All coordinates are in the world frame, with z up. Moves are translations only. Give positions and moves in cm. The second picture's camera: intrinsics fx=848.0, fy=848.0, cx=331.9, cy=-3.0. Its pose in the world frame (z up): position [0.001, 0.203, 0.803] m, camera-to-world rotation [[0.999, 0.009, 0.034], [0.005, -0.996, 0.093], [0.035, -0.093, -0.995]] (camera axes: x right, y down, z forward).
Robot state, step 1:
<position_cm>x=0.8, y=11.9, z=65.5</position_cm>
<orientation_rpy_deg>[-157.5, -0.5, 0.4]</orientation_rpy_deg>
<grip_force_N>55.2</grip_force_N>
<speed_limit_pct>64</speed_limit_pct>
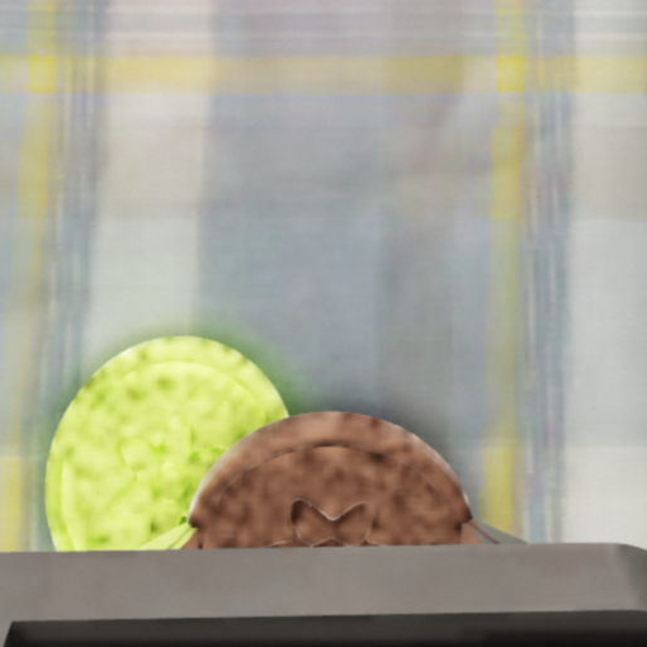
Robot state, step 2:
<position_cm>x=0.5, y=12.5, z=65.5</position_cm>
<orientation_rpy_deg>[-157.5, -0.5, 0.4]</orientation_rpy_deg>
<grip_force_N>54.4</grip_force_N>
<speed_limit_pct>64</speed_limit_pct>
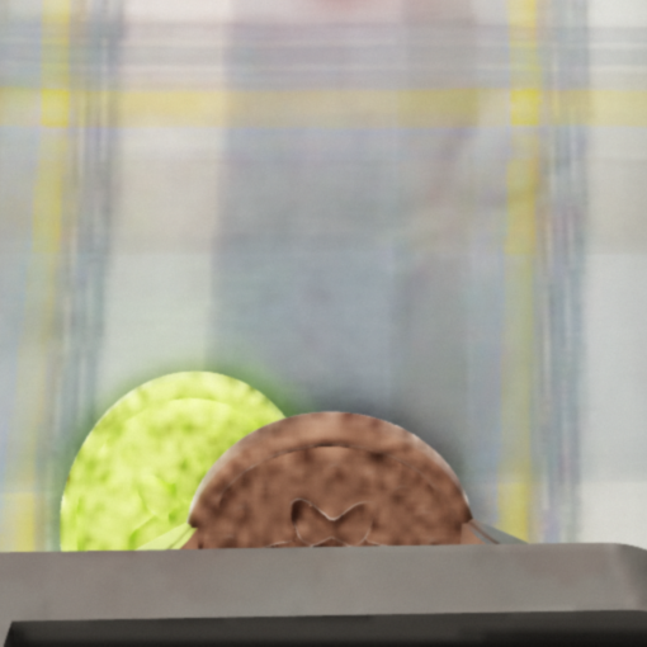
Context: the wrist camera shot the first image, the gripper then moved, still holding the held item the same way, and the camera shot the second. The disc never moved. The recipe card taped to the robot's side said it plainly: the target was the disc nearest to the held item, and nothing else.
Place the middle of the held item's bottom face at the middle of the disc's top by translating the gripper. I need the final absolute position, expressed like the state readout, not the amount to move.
x=-2.0, y=12.4, z=64.8

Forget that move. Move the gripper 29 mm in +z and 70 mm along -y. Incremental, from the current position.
x=0.0, y=-7.0, z=2.9
